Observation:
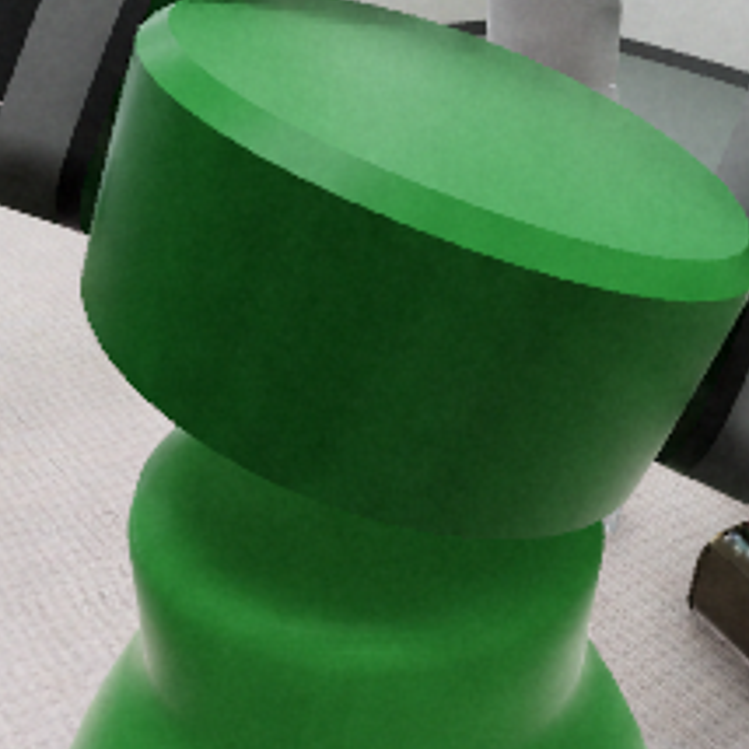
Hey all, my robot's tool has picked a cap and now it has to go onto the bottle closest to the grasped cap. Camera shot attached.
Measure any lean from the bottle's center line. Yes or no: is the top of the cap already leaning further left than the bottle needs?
no

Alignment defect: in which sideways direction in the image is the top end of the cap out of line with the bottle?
Right

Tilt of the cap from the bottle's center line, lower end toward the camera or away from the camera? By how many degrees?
3° away

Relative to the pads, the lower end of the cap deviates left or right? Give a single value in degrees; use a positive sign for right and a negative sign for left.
0

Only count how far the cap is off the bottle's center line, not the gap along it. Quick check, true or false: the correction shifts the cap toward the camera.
True

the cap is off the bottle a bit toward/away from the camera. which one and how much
away, 2.9 mm
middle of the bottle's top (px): (367,481)
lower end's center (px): (377,332)
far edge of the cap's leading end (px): (382,217)
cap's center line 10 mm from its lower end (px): (429,202)
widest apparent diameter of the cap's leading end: 598 px
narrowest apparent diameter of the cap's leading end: 289 px
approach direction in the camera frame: [0.01, 0.79, 0.61]
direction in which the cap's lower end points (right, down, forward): [-0.29, 0.71, 0.64]
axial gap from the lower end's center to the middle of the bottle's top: 10.1 mm
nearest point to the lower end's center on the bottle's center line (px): (369,352)
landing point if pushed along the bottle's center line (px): (374,458)
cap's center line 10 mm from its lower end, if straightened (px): (379,191)
